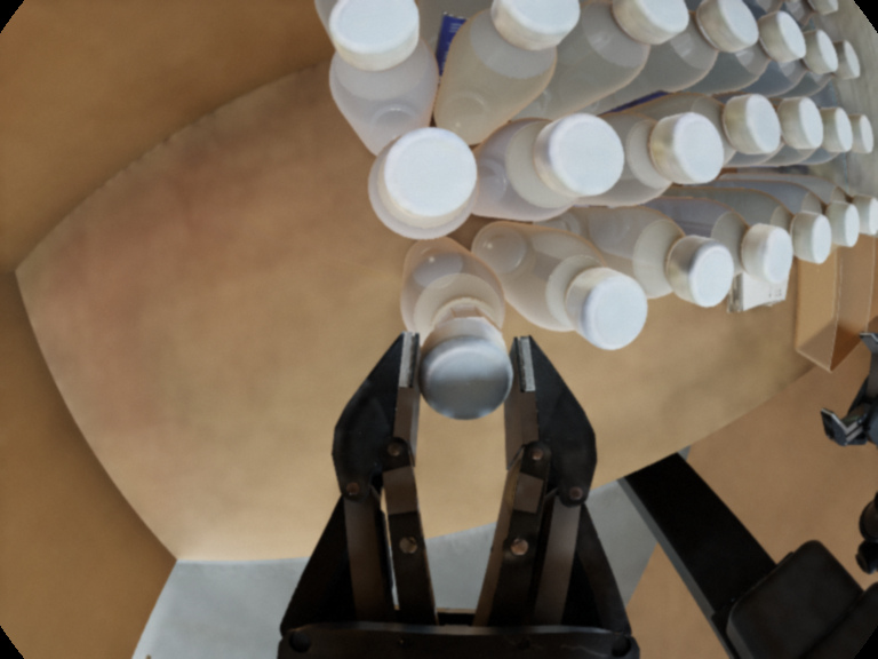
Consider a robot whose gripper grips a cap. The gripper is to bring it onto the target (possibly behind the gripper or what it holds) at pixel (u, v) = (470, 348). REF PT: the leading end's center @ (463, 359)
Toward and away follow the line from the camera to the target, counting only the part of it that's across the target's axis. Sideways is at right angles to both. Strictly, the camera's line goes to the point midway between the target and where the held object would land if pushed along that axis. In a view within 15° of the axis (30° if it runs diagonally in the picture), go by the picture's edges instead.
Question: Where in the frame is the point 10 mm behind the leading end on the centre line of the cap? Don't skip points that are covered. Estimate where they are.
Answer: (464, 371)
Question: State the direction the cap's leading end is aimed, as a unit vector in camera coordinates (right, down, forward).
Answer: [0.02, -0.37, 0.93]
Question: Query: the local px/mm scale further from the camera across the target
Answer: 2.4
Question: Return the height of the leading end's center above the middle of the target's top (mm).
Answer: 4.5 mm
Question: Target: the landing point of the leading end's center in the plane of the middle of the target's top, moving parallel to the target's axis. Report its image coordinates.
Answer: (462, 354)
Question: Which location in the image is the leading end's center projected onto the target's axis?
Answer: (471, 353)
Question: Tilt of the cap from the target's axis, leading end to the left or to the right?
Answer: Right
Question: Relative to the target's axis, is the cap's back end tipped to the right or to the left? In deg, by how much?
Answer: Left, 6 degrees
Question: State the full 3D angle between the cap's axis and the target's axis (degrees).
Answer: 6 degrees
